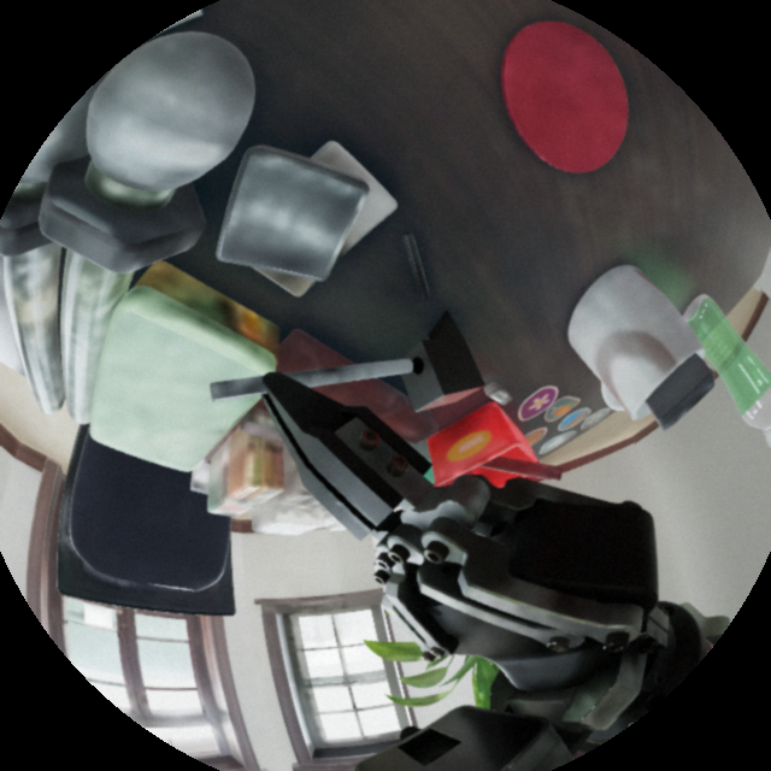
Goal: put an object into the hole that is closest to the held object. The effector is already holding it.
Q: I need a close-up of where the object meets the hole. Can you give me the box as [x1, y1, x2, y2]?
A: [340, 320, 470, 450]
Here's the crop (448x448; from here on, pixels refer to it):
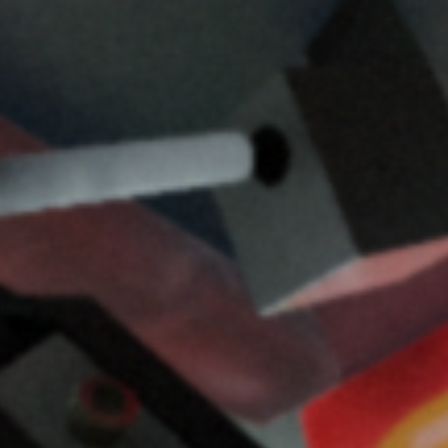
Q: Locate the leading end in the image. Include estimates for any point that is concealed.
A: [240, 155]
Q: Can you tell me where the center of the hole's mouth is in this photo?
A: [268, 155]
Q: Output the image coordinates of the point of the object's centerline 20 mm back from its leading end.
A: [114, 171]
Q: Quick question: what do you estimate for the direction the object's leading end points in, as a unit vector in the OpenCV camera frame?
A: [0.81, -0.13, 0.58]
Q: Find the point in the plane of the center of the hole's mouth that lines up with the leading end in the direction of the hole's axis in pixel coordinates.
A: [286, 150]
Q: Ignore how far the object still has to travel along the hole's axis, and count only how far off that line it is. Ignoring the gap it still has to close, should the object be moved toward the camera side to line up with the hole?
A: No
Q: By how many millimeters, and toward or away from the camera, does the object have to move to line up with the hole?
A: 4 mm away from the camera.
